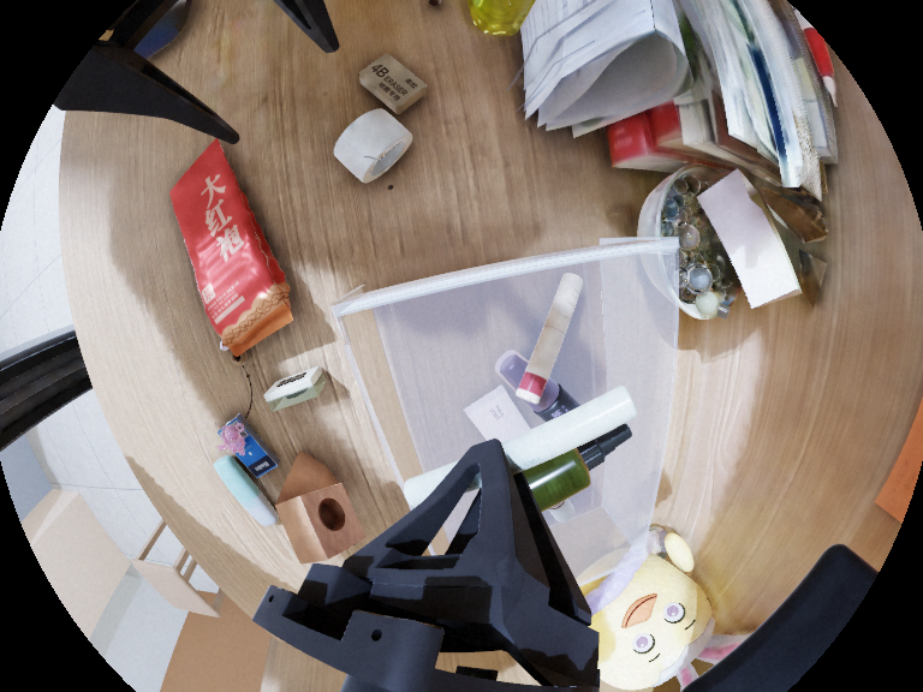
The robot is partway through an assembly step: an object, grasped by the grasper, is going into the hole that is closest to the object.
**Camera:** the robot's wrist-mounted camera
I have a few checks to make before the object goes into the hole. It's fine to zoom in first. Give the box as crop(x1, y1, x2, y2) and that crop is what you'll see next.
crop(280, 420, 450, 590)
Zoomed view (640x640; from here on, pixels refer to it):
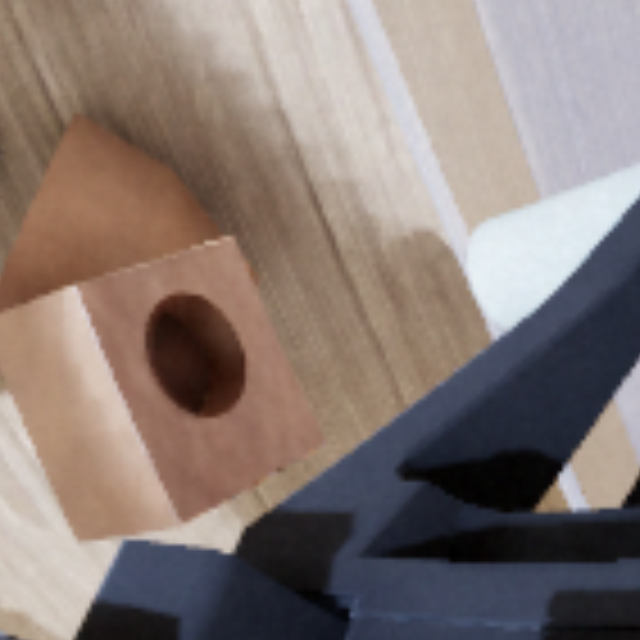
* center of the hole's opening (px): x=197, y=354
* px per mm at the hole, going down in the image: 6.1
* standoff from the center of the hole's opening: 62.6 mm
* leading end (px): x=506, y=276
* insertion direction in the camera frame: [-0.84, 0.49, 0.25]
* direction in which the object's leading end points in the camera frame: [-0.82, 0.48, 0.31]
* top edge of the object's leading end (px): x=484, y=221
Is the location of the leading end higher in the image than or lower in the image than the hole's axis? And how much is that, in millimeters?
lower, 3.9 mm
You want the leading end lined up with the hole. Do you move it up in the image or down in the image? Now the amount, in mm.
up, 3.9 mm
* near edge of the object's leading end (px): x=471, y=290
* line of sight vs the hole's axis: 42°
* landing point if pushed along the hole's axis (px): x=206, y=376
